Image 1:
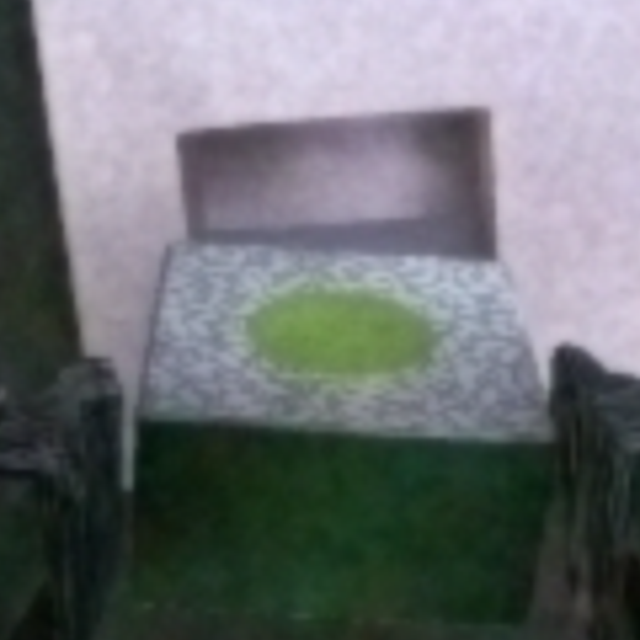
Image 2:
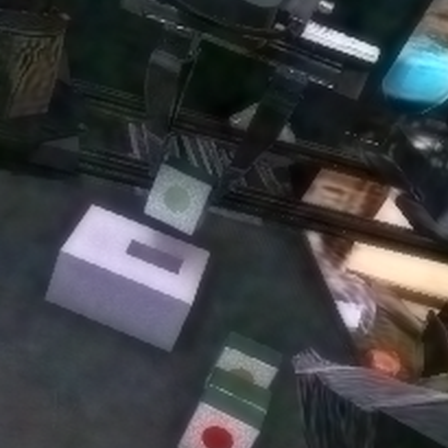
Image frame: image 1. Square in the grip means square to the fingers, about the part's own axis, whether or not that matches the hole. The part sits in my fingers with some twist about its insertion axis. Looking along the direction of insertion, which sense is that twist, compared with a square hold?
Clockwise
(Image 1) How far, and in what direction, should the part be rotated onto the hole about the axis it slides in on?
9 degrees counterclockwise
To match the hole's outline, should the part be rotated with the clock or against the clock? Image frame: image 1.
against
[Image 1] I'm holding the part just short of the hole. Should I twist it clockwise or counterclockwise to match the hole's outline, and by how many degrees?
Counterclockwise, 9 degrees.
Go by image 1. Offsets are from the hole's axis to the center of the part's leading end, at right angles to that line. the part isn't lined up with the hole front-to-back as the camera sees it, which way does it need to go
forward, toward the camera
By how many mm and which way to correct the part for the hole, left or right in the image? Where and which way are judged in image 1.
1.6 mm right
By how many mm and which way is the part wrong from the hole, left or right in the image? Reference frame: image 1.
1.6 mm left
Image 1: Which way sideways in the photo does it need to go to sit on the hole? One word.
right
